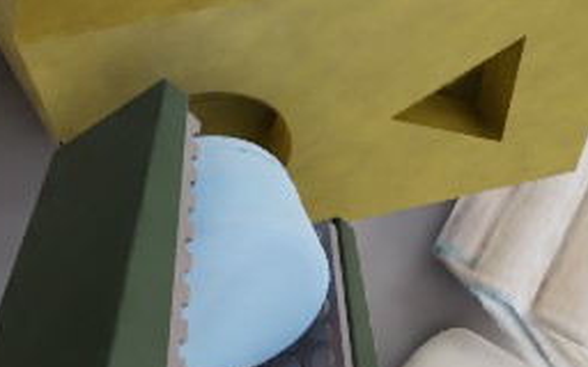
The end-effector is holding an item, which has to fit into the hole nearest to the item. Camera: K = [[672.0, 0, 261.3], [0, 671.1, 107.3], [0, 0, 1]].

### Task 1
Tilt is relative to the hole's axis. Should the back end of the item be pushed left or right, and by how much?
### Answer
Left, 5°
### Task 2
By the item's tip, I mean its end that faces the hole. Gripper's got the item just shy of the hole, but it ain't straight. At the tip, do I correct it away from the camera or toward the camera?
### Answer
Toward
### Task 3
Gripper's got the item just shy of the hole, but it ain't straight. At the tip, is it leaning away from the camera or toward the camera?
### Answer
Away
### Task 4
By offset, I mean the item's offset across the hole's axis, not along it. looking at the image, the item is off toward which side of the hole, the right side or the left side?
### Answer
the left side
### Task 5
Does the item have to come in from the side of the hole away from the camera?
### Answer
No
